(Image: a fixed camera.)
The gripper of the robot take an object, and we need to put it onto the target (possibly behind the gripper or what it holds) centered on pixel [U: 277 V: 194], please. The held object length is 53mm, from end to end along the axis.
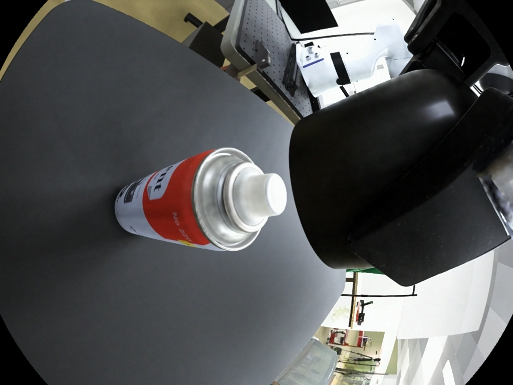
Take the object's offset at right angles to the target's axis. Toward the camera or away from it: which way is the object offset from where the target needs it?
Toward
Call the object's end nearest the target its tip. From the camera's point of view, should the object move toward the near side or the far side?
Toward the far side.
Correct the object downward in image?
No
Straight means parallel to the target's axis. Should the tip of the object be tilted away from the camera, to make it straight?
No
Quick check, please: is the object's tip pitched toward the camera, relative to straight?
No
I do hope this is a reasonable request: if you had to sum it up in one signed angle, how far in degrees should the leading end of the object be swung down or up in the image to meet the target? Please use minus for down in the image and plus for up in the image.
+7°
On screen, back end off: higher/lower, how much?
Higher, 7°
